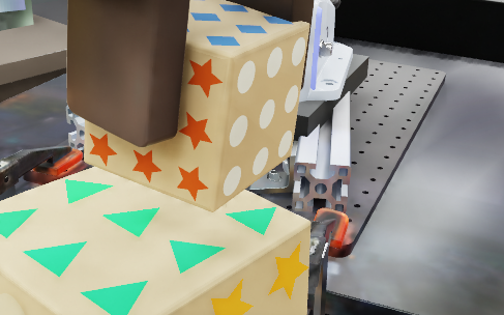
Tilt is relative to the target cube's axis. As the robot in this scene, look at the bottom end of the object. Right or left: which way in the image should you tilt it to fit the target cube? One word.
right
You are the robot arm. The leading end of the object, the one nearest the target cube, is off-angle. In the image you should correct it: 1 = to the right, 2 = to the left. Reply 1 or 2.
1
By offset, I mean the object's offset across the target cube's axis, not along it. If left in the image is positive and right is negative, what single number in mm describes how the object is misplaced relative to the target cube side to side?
-12.4 mm
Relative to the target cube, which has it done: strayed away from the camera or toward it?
toward
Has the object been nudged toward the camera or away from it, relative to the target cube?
Toward it
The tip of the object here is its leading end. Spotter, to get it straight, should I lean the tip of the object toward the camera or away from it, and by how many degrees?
Toward the camera, 1.8°
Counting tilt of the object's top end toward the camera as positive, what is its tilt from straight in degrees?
1.8°
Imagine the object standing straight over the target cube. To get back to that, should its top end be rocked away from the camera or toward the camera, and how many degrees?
Away from the camera, 1.8 degrees.
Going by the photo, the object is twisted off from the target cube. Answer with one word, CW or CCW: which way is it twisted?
CCW
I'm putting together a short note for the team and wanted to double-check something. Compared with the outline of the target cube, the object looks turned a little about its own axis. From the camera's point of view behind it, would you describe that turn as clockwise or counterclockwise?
Counterclockwise
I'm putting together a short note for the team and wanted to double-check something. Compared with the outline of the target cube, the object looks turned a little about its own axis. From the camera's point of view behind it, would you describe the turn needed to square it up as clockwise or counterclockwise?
Clockwise
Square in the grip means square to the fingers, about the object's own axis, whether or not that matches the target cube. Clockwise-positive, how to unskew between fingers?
+11.0°
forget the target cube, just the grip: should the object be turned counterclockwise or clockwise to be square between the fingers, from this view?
clockwise
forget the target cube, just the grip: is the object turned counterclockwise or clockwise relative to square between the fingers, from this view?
counterclockwise
